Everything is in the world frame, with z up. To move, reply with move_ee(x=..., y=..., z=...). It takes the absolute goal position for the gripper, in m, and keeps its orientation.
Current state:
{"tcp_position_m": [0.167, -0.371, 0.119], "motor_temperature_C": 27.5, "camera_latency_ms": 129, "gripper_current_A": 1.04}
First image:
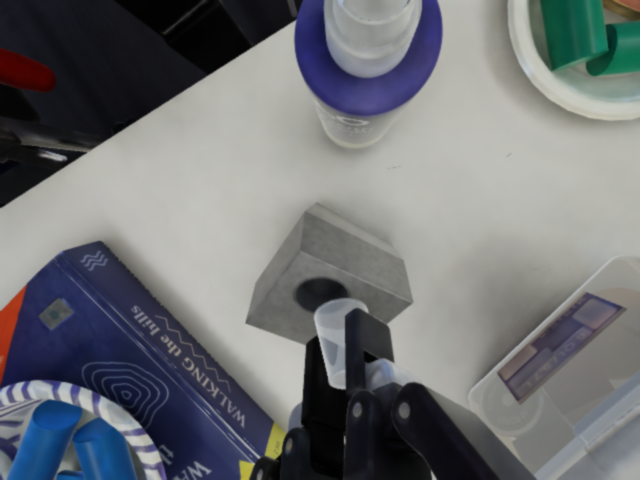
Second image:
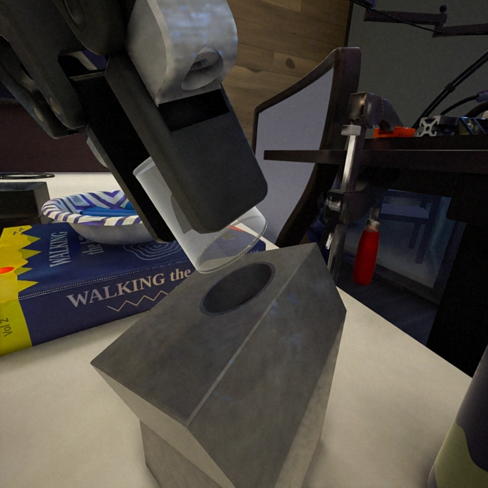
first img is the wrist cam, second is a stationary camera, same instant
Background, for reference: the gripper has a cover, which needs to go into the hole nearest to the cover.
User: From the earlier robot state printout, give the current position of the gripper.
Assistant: [0.167, -0.371, 0.119]
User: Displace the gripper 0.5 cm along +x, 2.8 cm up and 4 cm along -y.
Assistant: move_ee(x=0.172, y=-0.411, z=0.147)
